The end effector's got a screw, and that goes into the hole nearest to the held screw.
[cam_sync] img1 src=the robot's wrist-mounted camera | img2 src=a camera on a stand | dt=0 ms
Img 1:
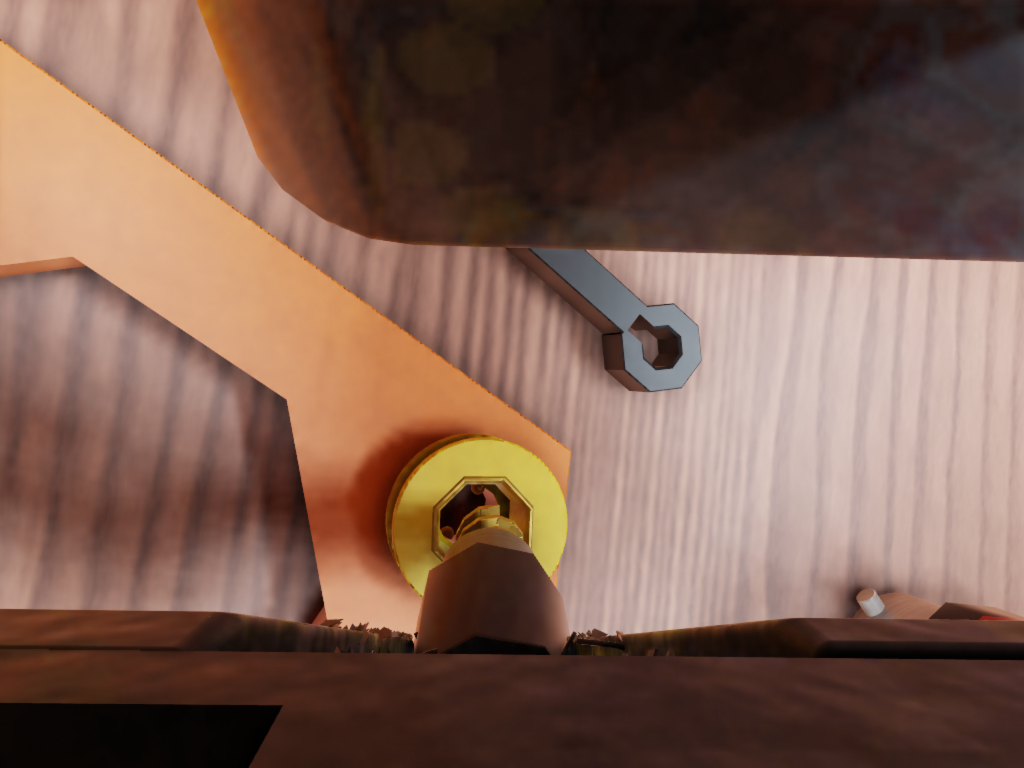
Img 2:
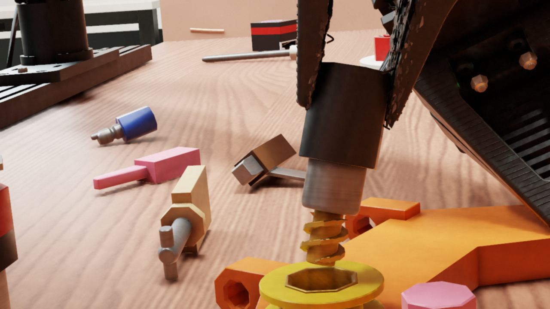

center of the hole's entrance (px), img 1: (483, 528)
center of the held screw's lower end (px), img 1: (489, 533)
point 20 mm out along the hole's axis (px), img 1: (512, 551)
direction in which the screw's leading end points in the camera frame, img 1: [-0.03, -0.23, 0.97]
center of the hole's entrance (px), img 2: (321, 278)
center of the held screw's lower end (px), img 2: (320, 263)
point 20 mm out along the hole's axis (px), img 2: (317, 207)
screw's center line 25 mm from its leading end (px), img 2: (336, 172)
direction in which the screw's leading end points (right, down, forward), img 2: [-0.17, 0.98, 0.00]
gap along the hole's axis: 4.2 mm
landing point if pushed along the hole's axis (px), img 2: (320, 278)
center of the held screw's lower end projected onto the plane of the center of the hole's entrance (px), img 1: (483, 529)

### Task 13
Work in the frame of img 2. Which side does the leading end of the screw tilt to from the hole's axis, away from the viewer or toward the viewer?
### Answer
toward

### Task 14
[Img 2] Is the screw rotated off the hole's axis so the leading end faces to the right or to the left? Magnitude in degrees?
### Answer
14° left

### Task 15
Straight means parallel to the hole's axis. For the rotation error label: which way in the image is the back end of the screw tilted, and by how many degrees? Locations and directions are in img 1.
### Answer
Left, 14°

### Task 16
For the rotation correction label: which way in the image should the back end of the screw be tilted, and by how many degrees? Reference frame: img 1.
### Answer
Right, 14°
